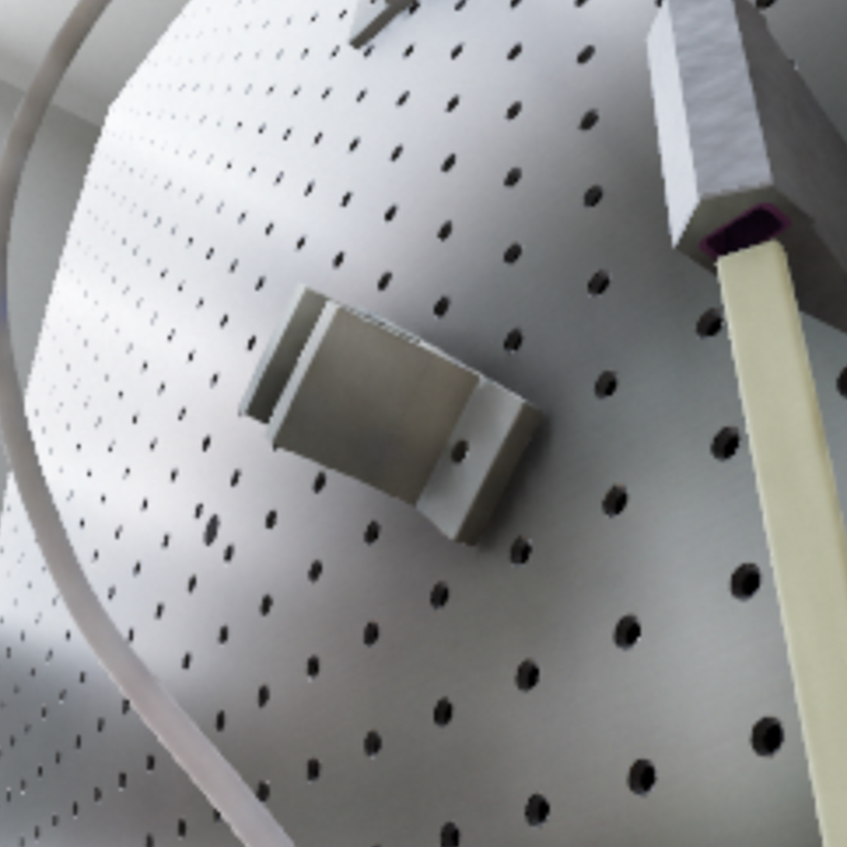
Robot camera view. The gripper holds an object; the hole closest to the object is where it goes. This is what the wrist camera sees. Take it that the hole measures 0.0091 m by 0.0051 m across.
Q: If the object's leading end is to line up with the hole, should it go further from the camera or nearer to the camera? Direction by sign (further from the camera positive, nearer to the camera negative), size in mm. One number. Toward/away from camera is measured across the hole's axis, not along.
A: -1

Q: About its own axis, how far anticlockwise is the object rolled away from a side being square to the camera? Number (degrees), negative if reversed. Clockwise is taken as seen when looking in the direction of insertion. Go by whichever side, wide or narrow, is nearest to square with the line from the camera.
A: +12

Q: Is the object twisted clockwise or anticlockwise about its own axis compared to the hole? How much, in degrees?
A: Clockwise, 18 degrees

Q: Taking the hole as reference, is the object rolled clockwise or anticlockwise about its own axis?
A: Clockwise

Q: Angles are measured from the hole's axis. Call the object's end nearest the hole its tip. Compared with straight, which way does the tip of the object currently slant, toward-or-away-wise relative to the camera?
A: Toward the camera

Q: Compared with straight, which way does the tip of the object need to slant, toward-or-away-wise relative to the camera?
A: Away from the camera

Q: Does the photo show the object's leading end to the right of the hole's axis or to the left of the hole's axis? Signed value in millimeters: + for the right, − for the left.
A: 0

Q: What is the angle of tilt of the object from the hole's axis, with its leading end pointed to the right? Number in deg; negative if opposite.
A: -1

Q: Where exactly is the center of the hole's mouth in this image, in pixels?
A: (744, 233)

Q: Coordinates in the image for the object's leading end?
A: (750, 254)

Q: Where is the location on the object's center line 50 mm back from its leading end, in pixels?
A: (829, 651)

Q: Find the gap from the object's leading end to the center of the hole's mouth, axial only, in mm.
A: 3 mm

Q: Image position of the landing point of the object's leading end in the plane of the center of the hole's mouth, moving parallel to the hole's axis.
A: (746, 236)

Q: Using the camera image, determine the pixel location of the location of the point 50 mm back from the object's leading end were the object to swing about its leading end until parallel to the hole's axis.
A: (819, 640)
